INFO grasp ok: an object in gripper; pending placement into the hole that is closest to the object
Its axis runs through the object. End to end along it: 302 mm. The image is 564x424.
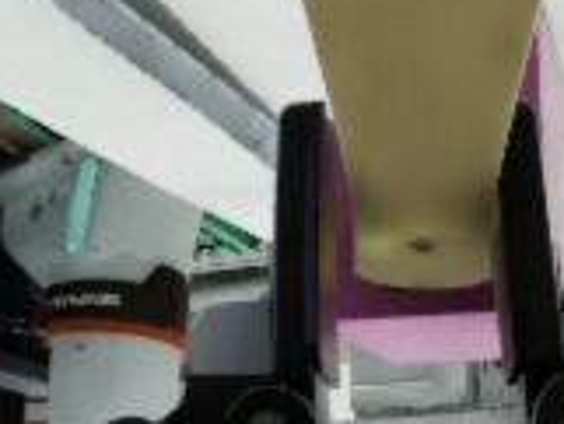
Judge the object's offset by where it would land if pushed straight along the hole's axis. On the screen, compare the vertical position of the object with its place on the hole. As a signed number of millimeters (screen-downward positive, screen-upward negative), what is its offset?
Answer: +4 mm

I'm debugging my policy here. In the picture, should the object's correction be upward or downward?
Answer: Upward

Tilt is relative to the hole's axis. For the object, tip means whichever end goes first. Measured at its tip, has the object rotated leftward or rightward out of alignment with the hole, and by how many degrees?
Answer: Leftward, 18°

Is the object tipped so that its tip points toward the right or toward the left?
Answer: Its tip points toward the left.

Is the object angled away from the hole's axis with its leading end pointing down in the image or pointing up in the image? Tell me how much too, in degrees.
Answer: 0°
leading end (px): [424, 273]
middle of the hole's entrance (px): [441, 268]
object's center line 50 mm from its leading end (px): [422, 161]
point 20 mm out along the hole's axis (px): [408, 236]
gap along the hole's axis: 10 mm
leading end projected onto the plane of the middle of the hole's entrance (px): [440, 287]
